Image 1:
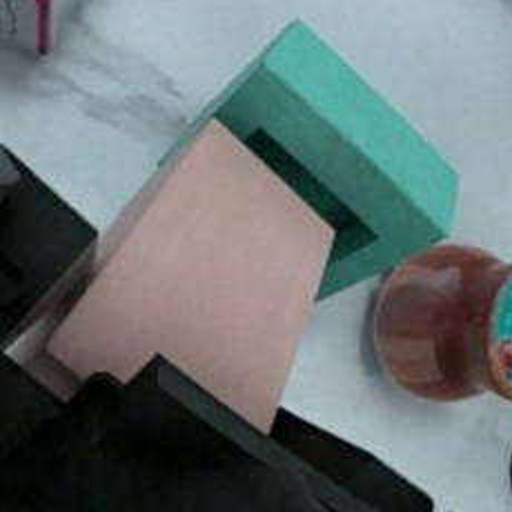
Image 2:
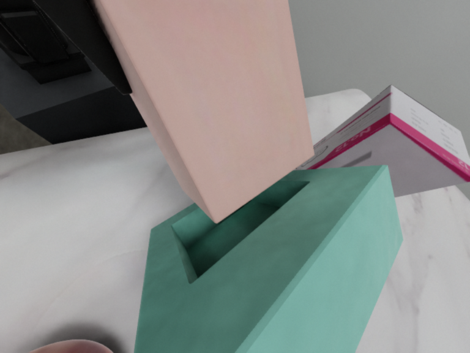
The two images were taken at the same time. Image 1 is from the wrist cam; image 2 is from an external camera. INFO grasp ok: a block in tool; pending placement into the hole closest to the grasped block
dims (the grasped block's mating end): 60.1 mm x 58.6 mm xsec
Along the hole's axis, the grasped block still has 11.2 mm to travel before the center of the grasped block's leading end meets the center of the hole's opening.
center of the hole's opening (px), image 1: [273, 218]
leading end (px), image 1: [227, 215]
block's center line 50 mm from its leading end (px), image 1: [174, 310]
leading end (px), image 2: [239, 175]
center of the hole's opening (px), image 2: [229, 207]
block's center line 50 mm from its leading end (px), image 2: [204, 85]
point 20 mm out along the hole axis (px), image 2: [212, 174]
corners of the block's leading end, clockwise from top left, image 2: [183, 190], [248, 155], [315, 155], [215, 226]
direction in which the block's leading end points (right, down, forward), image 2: [0.35, 0.88, 0.33]
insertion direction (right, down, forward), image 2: [0.41, 0.89, 0.21]
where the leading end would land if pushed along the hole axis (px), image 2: [246, 192]
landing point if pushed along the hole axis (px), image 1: [238, 196]
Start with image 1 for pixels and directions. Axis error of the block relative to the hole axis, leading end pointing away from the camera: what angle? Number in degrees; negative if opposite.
8
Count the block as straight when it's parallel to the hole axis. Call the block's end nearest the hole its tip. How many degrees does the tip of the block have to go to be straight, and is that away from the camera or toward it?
8°, toward the camera
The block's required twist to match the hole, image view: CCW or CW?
CCW
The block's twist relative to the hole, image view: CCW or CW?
CW
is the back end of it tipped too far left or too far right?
right
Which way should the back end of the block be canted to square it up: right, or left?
It should be canted left.
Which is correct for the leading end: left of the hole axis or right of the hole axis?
left
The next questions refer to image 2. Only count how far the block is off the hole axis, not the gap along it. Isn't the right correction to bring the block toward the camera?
Yes
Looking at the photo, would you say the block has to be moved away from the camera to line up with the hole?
No
